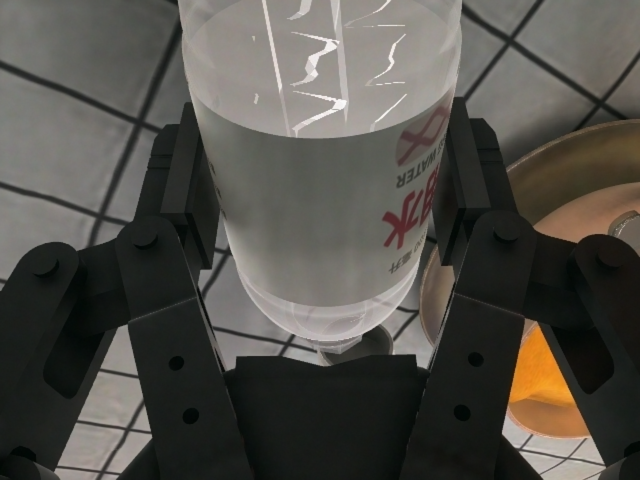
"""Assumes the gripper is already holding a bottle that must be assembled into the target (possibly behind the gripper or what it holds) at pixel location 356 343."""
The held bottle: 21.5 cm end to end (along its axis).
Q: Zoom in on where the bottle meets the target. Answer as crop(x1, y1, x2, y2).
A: crop(210, 130, 530, 450)
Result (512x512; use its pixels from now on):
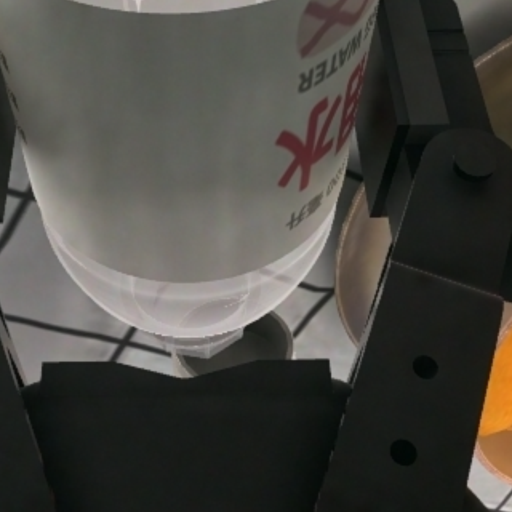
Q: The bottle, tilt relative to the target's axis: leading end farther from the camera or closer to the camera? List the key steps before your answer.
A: If it were straight, the bottle would be seen about 43° from end-on
It's seen about 30° from end-on
Its tail end leans 43 - 30 = 13° closer to the camera, so its leading end points farther from the camera
Answer: Farther
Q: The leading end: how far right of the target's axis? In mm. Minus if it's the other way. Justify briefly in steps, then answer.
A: Leading end at (196, 311), target at (233, 341)
Gap along the axis ≈ 11.1 mm
Pushed straight in, it lands at (196, 343)
Its miss has a component of 37.3 px left
Scale that way ≈ 4.19 px/mm
Offset = 37.3 / 4.19 = 8.9 mm
Answer: -8.9
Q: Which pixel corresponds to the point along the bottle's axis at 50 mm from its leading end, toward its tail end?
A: (193, 175)
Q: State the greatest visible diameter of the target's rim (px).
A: 108 px
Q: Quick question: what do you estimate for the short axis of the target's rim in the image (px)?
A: 83 px
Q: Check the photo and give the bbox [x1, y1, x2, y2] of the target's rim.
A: [180, 302, 287, 385]
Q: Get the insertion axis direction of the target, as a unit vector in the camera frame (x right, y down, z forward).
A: [0.02, 0.78, 0.62]
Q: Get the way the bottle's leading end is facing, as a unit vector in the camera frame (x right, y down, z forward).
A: [0.03, 0.63, 0.78]
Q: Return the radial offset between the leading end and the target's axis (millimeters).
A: 8.9 mm
